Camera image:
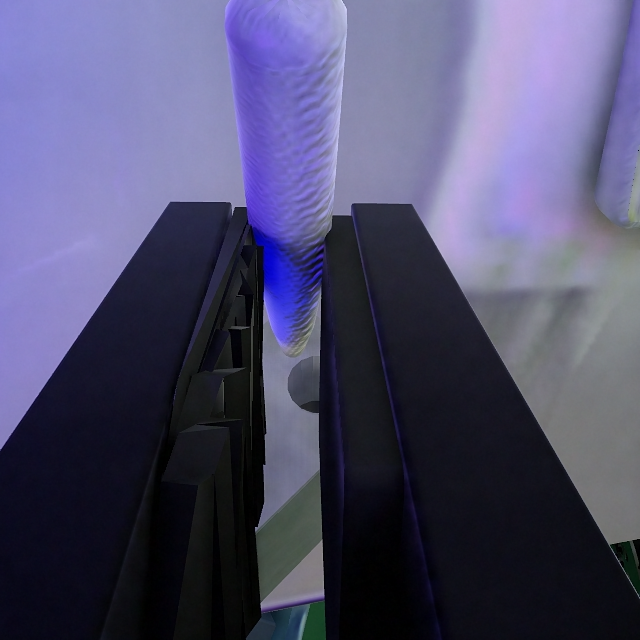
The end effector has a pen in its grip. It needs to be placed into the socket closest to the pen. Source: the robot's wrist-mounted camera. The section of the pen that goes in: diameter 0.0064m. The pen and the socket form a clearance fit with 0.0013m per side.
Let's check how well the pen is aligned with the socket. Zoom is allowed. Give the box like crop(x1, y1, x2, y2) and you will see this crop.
crop(190, 200, 450, 460)
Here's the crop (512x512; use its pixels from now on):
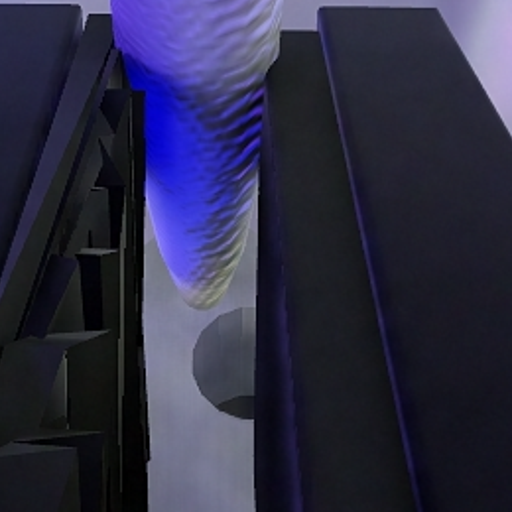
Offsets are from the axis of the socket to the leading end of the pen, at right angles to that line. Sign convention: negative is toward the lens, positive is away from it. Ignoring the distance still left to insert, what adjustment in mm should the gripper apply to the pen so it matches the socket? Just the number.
-3.7
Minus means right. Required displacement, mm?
-3.7 mm
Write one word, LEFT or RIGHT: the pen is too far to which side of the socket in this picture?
LEFT
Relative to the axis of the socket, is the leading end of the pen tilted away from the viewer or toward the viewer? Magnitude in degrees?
Away, 7°
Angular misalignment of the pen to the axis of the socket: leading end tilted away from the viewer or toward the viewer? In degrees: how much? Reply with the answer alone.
Away, 7°
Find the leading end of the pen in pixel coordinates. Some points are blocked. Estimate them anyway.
(202, 291)
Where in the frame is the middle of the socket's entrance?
(254, 362)
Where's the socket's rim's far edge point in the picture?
(253, 306)
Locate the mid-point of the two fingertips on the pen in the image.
(199, 254)
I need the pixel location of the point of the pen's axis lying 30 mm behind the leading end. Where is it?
(200, 88)
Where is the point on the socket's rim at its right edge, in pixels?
(317, 362)
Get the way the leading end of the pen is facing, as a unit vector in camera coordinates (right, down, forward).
[-0.03, 0.39, 0.92]
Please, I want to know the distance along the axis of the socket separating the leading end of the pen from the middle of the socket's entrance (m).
0.0038 m
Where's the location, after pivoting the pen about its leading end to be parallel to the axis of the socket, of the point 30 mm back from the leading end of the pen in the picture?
(194, 28)
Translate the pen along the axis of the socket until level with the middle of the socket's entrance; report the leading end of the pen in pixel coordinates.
(203, 316)
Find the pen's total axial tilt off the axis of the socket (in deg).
7°
